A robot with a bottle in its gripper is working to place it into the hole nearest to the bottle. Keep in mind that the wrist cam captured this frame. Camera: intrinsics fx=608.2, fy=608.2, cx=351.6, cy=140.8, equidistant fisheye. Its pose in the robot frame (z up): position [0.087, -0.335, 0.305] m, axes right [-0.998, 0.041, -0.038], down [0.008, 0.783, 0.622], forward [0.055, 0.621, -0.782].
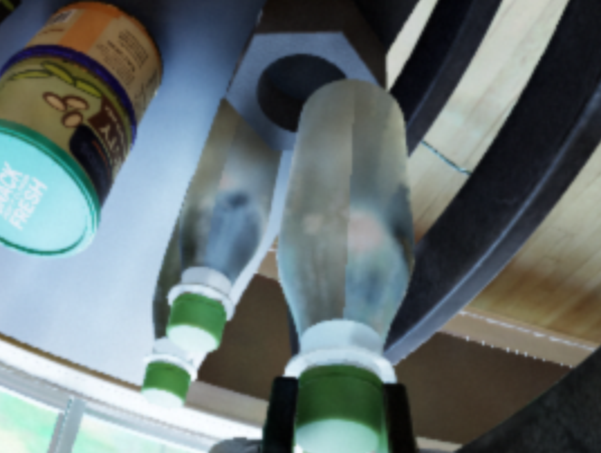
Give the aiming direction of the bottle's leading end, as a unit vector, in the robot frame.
[0.02, 0.11, -0.99]

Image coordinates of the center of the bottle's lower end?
[351, 125]

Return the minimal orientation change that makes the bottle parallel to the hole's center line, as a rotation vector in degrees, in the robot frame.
[-6, 1, 0]

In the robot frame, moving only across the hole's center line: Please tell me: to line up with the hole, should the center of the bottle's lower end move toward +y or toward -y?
+y

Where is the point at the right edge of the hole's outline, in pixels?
[352, 101]

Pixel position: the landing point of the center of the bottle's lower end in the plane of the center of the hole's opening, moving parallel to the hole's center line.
[354, 88]

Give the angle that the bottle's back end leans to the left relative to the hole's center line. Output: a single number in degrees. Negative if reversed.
0

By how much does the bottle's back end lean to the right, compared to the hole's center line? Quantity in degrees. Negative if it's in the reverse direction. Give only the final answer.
0

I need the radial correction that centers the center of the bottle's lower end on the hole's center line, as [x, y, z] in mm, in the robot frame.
[26.1, 4.2, 0.0]

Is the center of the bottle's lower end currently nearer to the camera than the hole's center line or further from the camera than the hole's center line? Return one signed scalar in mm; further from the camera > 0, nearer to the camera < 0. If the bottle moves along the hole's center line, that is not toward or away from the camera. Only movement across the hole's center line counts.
-8.4

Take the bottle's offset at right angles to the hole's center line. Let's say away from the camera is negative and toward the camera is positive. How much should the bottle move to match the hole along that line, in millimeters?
-8.4 mm

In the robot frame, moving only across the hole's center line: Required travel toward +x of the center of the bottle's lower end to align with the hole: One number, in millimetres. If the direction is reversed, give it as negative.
+26.1

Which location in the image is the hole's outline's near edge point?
[308, 54]

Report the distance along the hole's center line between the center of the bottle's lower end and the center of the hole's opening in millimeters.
31.7 mm

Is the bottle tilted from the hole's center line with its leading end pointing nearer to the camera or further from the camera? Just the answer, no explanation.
further

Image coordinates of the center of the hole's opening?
[304, 95]
